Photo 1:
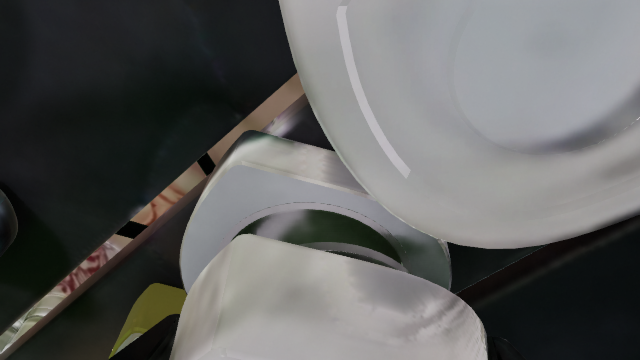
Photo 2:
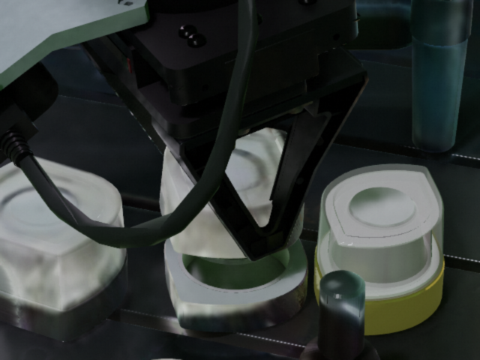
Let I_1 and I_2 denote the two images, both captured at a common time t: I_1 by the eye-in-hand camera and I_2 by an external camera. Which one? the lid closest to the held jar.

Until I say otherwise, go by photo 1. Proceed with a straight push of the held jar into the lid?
No. Tilt the held jar's tail end 4 deg toward the viewer, pivoting on its leading end. Shift the held jar 4.4 mm to the left and 0.6 mm away from the viewer. Then guide it straight in.
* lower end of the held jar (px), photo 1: [332, 305]
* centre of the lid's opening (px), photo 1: [312, 282]
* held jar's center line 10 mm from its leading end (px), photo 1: [329, 350]
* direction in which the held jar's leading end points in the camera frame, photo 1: [0.08, -0.63, 0.77]
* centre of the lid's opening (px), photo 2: [235, 255]
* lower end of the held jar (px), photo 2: [228, 235]
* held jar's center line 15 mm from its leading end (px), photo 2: [231, 200]
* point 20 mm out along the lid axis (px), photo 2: [235, 210]
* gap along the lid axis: 6.1 mm
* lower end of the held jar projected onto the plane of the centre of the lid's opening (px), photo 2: [229, 249]
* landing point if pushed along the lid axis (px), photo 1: [334, 283]
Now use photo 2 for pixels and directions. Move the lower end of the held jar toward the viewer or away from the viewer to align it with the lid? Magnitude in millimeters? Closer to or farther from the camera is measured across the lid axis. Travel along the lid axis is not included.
3.8 mm toward
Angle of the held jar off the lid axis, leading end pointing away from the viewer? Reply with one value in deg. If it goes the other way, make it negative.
-2
